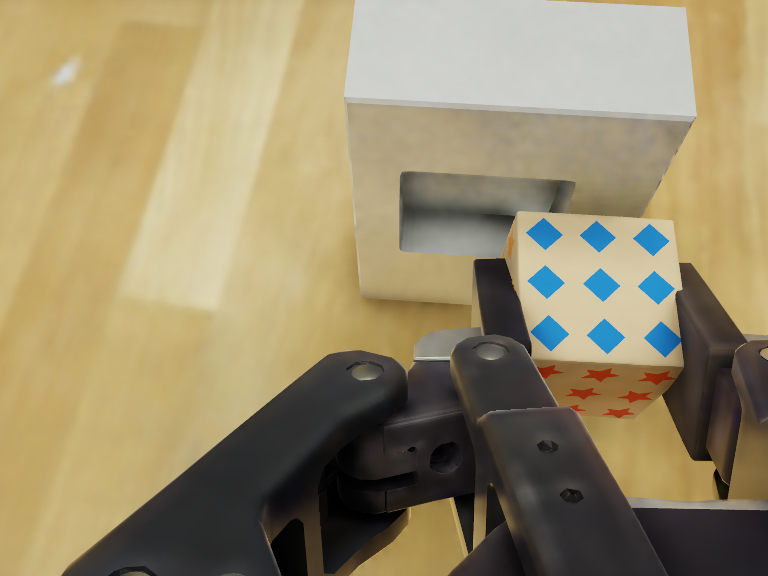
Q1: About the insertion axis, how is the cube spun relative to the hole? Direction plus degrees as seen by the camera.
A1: CW 3.3°

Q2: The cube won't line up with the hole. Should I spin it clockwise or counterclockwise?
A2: Spin it 3.3° counterclockwise.

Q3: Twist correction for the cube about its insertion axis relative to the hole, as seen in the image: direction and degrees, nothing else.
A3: counterclockwise 3.3°

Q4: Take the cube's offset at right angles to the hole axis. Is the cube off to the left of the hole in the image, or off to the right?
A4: It's off to the right.

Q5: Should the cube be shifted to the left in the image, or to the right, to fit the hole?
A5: It should be shifted to the left.

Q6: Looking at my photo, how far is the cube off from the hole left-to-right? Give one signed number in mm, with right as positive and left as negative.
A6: +20 mm
